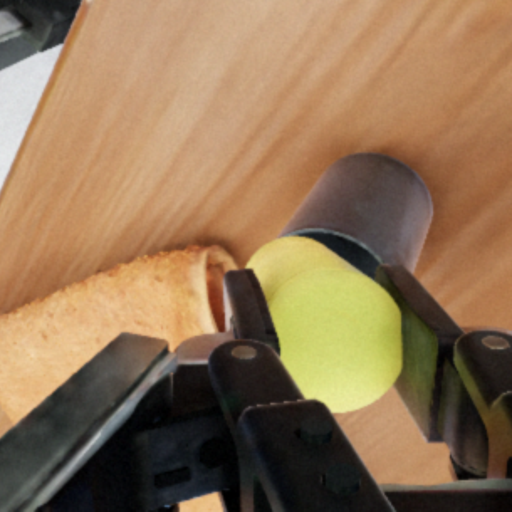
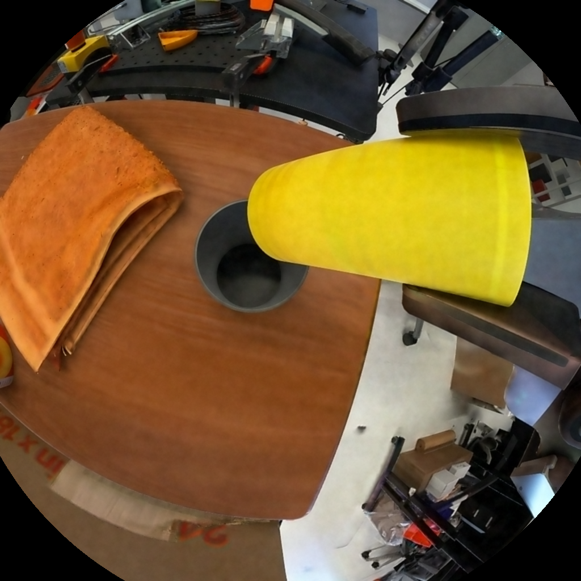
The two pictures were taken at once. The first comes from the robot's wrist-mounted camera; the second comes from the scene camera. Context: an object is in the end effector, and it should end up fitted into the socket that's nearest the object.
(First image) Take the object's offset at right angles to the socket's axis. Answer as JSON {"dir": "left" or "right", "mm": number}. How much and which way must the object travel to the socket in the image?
{"dir": "right", "mm": 9}
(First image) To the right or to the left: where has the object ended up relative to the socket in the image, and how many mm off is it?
To the left, 9 mm
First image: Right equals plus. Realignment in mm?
9 mm
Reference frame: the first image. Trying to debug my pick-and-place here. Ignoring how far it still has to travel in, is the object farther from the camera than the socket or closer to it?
Closer
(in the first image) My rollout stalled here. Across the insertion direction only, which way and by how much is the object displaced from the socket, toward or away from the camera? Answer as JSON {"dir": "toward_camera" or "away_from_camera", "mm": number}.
{"dir": "toward_camera", "mm": 9}
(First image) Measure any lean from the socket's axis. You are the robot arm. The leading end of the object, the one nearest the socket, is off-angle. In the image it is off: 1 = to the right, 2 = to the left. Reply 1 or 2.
2
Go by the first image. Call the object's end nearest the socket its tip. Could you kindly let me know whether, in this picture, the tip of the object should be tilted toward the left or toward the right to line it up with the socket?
The tip should be tilted toward the right.
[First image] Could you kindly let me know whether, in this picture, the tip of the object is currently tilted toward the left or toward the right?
The tip is tilted toward the left.
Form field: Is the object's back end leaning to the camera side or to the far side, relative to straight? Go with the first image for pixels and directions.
The back end leans 32° to the camera side.
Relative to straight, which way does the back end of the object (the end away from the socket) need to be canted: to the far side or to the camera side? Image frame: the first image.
Far side
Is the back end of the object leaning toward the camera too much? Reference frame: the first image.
Yes
